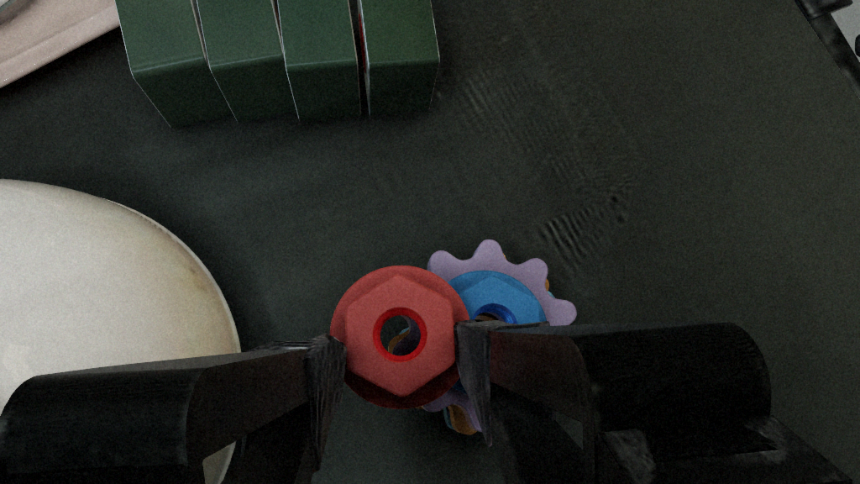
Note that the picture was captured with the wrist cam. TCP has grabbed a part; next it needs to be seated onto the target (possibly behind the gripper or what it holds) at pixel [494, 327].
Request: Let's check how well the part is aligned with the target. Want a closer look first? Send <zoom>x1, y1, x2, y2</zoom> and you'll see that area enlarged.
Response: <zoom>210, 64, 630, 484</zoom>
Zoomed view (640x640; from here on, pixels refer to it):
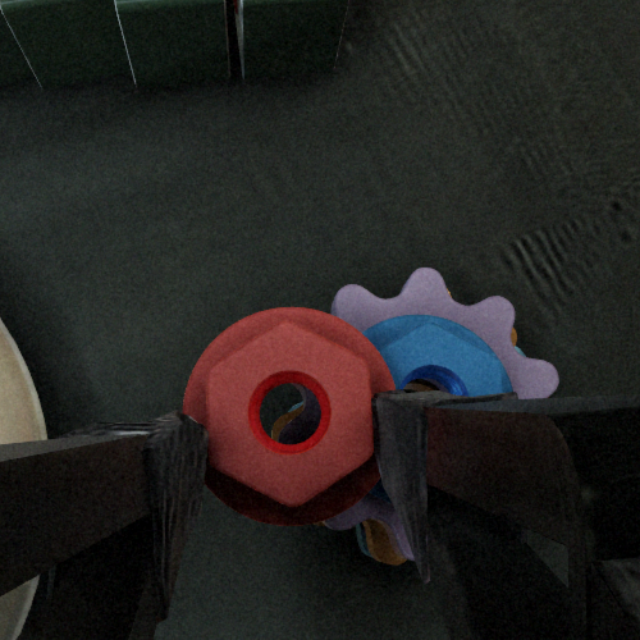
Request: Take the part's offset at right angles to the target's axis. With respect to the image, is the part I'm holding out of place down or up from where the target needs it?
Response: down
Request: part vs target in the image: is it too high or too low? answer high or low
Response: low
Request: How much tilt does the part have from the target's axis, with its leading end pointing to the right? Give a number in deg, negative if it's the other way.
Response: +3
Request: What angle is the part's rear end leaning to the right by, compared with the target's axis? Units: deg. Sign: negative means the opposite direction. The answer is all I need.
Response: -3
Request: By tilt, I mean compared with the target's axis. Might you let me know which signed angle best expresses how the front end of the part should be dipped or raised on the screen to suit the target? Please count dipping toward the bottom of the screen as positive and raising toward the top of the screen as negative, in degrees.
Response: +4°
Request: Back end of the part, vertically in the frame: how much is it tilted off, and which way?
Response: 4°, down
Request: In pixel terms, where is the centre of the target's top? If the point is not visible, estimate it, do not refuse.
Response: (433, 401)
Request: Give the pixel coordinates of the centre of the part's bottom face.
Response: (291, 414)
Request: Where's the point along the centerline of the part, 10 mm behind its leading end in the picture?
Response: (289, 412)
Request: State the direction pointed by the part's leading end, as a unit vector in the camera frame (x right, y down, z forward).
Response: [-0.03, 0.17, 0.98]
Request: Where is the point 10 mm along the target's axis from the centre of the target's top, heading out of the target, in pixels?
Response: (445, 394)
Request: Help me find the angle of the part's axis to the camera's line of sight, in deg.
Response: 2°
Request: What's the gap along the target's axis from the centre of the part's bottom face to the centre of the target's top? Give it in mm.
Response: Unclear from nearly end-on: about 0 to 7 mm. A look from the side would settle it.
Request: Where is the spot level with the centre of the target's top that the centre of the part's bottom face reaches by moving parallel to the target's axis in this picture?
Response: (290, 416)
